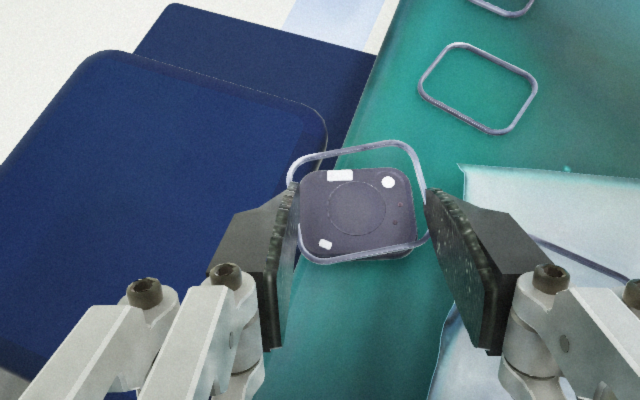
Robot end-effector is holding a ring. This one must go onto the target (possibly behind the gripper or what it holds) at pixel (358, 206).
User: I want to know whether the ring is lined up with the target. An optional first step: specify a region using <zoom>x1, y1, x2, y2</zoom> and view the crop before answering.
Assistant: <zoom>310, 70, 530, 290</zoom>
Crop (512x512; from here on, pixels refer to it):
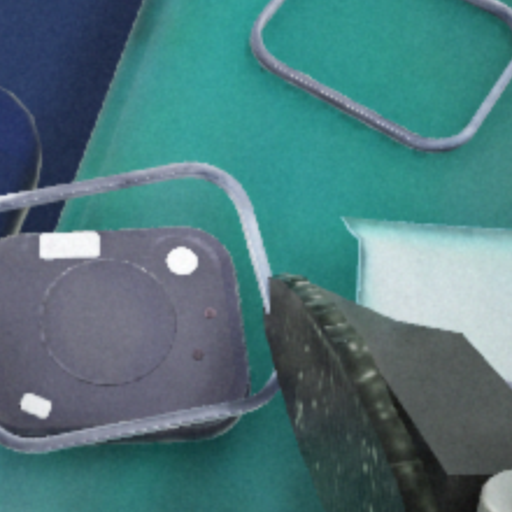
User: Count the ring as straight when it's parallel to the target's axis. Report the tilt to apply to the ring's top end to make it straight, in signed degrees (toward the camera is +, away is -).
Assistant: -6°
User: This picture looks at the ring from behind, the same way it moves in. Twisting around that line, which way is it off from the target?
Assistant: Counterclockwise.
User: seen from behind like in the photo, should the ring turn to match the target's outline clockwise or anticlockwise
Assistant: clockwise
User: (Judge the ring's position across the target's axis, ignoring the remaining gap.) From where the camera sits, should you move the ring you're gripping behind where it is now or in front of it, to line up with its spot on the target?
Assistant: Behind
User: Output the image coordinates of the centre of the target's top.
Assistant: (112, 318)
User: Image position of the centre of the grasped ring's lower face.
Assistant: (113, 304)
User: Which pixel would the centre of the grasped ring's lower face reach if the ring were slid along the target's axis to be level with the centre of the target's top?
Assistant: (109, 337)
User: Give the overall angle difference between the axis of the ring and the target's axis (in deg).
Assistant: 7
